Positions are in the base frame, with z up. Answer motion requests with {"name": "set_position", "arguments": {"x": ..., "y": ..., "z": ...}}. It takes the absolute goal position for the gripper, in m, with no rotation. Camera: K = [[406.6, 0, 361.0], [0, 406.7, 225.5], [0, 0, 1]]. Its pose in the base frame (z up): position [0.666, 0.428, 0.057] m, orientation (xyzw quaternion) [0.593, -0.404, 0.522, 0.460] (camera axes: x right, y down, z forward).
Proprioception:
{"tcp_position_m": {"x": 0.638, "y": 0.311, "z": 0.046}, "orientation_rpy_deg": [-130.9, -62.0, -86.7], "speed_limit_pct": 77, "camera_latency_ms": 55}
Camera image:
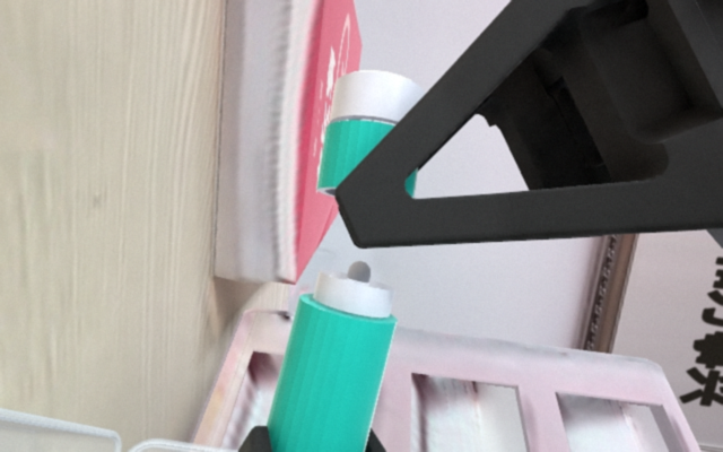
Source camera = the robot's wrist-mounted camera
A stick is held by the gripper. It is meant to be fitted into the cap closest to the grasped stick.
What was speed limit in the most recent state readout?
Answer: 77%
